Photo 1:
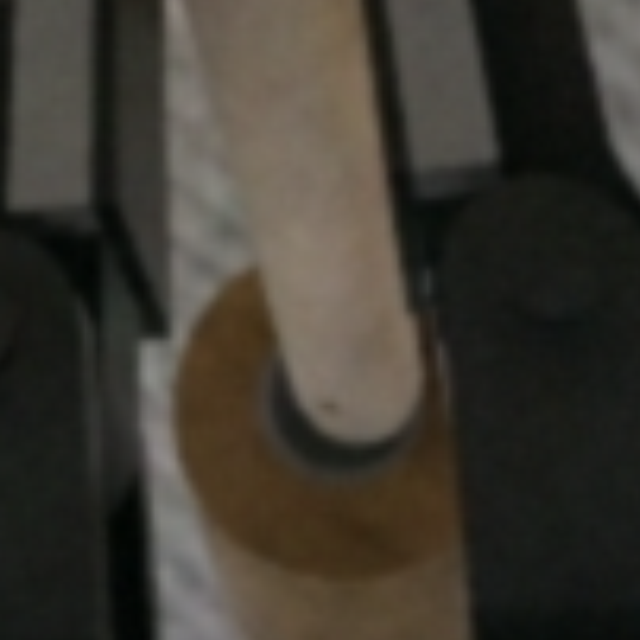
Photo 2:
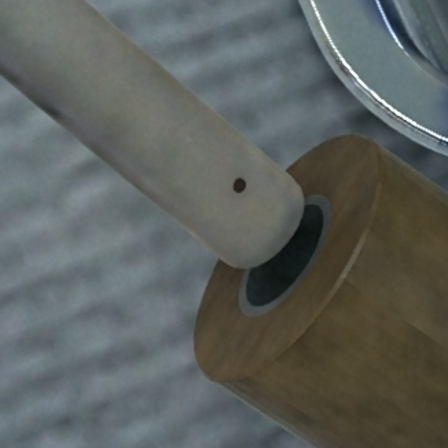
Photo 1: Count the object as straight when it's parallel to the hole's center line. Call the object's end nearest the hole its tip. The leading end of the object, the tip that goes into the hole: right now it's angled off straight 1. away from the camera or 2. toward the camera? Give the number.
1
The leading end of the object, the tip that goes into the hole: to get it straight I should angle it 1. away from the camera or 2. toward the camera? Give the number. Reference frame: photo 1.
2
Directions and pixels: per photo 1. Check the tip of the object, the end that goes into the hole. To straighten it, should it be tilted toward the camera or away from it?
Toward the camera
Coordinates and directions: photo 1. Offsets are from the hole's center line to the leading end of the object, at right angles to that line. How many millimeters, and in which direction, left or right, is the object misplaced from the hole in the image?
3 mm, right
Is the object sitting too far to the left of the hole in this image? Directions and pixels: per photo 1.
No
